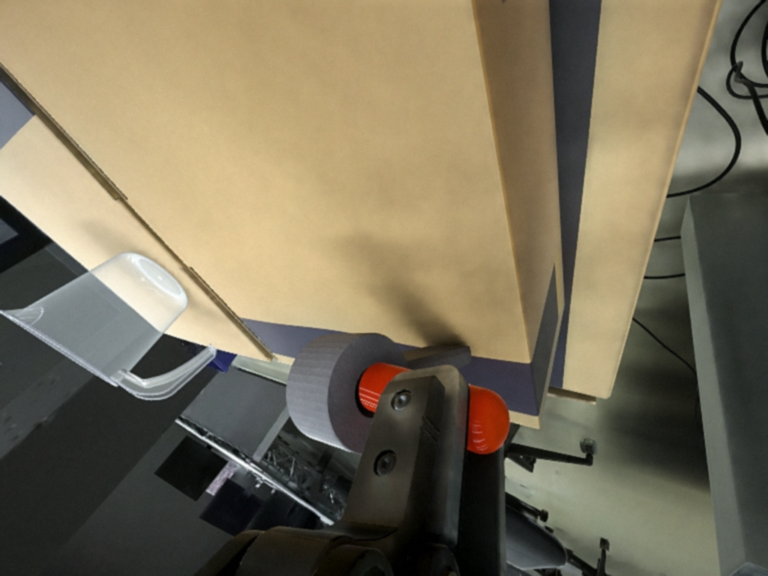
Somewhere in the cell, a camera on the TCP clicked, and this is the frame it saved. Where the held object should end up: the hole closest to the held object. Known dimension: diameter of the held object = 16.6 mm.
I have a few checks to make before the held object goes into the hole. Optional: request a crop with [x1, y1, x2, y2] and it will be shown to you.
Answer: [320, 230, 590, 500]
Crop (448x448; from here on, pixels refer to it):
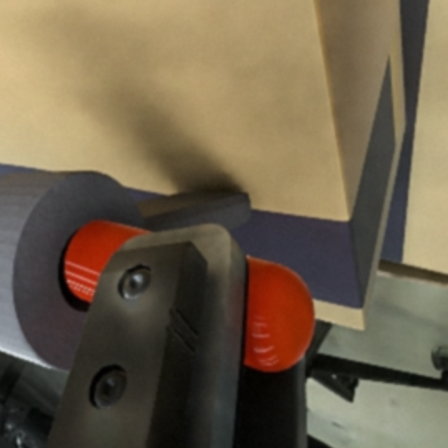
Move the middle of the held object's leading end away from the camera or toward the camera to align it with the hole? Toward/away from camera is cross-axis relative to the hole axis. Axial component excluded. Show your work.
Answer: Leading end at (94, 259), hole at (89, 267)
Gap along the axis ≈ 2.7 mm
Pushed straight in, it lands at (85, 257)
Its miss has a component of 5.0 px toward the camera
Scale that way ≈ 3.28 px/mm
Offset = 5.0 / 3.28 = 1.5 mm
Final answer: away
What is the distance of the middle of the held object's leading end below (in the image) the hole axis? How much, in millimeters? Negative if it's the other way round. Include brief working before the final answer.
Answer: Leading end at (94, 259), hole at (89, 267)
Gap along the axis ≈ 2.7 mm
Pushed straight in, it lands at (85, 257)
Its miss has a component of 9.1 px up in the image
Scale that way ≈ 4.81 px/mm
Offset = 9.1 / 4.81 = 1.9 mm
Final answer: -1.9
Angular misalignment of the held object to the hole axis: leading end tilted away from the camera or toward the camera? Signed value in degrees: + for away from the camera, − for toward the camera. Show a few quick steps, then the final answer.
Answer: Leading end at (94, 259)
30 mm back along its center line: (206, 295)
If it were straight, that would be at (214, 274)
The difference has a component of 5.4 px toward the camera
At about 3.23 px/mm, that's 5.4 / 3.23 = 1.7 mm
Its back end leans asin(1.7 / 30) = 3° that way, so its leading end points away from the camera
Final answer: 3
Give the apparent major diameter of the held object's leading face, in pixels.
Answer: 81 px
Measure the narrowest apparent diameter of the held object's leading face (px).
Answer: 58 px
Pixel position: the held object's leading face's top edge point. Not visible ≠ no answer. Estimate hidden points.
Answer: (102, 219)
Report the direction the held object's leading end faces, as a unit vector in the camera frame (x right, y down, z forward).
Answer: [-0.66, 0.01, 0.75]
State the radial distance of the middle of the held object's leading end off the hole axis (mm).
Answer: 2.4 mm
